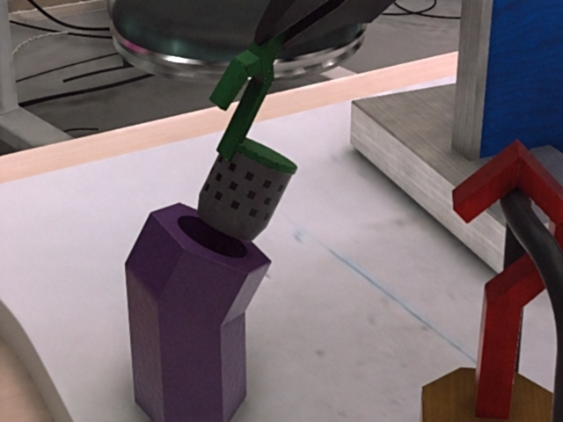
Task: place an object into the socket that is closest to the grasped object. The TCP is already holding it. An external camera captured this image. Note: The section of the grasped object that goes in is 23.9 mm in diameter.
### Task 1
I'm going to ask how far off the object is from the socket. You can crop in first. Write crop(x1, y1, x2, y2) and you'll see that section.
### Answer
crop(90, 10, 430, 350)
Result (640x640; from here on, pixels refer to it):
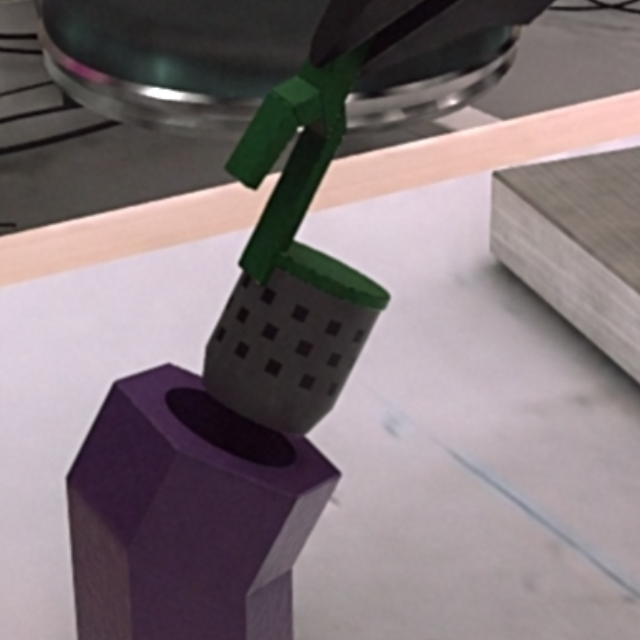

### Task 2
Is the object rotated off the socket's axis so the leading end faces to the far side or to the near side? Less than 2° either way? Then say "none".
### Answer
near side

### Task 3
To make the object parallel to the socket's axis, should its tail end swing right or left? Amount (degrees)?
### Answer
1.4° right

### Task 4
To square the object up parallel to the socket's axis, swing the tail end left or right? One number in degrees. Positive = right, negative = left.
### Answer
1.4

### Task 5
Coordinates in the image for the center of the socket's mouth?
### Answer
[231, 426]

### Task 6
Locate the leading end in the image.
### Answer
[254, 408]

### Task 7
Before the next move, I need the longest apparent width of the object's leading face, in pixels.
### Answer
123

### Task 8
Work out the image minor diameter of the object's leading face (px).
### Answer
25

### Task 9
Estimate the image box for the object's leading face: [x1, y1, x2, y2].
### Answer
[198, 379, 309, 437]

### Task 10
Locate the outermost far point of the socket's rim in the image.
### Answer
[242, 405]

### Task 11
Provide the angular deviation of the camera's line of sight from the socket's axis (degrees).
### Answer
70.6

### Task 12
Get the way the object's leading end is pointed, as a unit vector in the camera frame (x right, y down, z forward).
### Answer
[-0.44, 0.88, 0.17]

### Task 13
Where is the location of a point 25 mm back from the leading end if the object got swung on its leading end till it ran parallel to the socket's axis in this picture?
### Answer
[320, 282]

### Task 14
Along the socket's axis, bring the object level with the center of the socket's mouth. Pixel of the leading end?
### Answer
[241, 431]

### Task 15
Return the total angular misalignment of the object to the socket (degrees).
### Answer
7.0
